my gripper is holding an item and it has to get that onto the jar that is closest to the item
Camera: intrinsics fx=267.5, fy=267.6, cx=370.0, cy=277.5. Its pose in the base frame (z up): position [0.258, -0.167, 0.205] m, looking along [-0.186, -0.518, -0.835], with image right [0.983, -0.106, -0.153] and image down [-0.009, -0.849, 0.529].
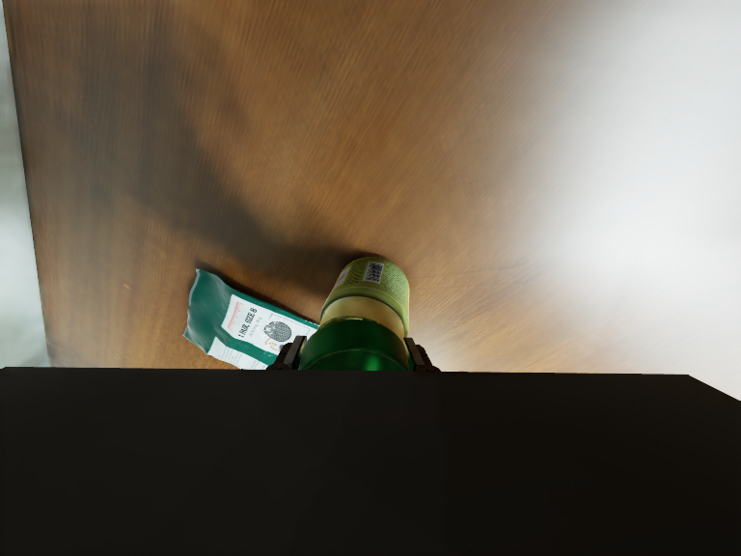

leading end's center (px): (354, 361)
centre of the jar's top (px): (357, 350)
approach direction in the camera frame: [0.15, -0.53, 0.83]
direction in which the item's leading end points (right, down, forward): [-0.05, -0.49, 0.87]
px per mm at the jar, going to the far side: 1.0
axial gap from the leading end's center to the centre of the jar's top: 9.3 mm
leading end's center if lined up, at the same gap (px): (354, 361)
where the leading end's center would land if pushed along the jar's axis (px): (357, 350)
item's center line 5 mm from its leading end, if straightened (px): (352, 367)
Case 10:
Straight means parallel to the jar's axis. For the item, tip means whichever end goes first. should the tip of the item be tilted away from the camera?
no
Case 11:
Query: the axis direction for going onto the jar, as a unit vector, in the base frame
[0.00, 0.00, -1.00]
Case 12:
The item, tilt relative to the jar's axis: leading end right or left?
left
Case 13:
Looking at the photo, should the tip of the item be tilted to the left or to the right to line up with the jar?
To the right.
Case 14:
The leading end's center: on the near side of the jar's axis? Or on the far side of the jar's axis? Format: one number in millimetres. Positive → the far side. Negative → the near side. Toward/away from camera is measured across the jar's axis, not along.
-0.3
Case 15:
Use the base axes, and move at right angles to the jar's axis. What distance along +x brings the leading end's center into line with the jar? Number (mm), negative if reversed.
-0.1
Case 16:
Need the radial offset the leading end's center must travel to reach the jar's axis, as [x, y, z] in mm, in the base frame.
[-0.1, -0.3, 0.0]
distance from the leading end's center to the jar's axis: 0.3 mm
